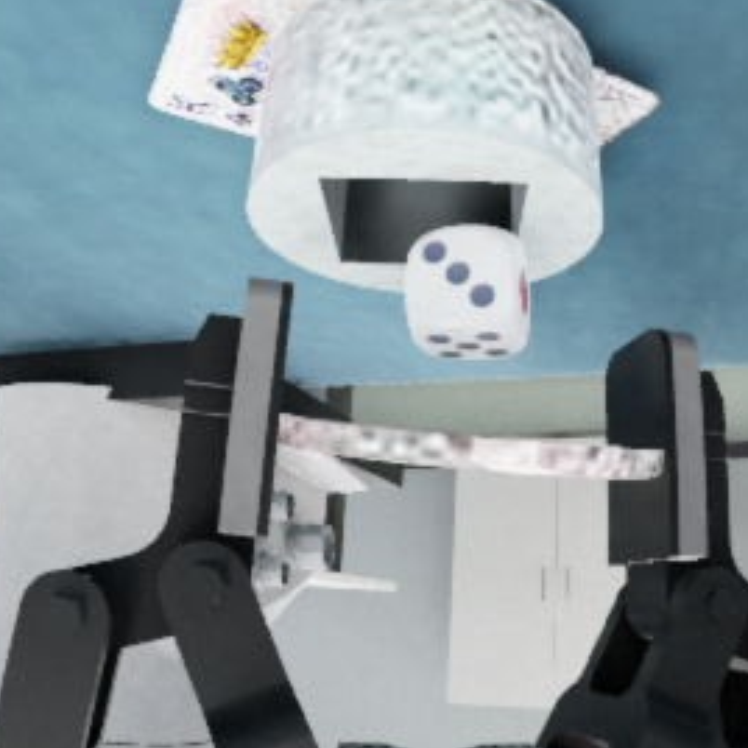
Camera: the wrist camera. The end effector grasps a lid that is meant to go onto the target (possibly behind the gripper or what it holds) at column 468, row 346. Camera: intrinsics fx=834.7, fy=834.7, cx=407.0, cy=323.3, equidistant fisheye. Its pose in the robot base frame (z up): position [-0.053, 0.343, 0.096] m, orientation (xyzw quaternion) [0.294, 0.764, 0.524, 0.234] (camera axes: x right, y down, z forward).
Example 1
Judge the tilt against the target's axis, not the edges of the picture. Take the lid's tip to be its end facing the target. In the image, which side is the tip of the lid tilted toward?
Right

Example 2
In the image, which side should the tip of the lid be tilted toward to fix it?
Left

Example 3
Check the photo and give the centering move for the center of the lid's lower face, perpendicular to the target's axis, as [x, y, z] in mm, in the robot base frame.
[0.0, -0.6, 0.0]

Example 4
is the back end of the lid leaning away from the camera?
yes

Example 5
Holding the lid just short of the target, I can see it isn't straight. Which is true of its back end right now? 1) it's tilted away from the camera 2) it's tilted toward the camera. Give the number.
1

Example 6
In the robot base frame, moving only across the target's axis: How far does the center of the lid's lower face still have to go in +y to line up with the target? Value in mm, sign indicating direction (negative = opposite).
-0.6

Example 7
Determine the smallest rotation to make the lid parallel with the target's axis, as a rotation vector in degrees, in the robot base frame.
[7, -11, 0]

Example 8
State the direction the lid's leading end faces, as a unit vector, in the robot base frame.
[-0.19, -0.13, -0.97]
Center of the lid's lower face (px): (468,434)
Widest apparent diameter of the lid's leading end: 393 px
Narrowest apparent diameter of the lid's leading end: 4 px
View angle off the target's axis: 71 degrees
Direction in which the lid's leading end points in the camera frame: [0.10, -0.99, 0.12]
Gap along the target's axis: 14.0 mm
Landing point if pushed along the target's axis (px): (470,347)
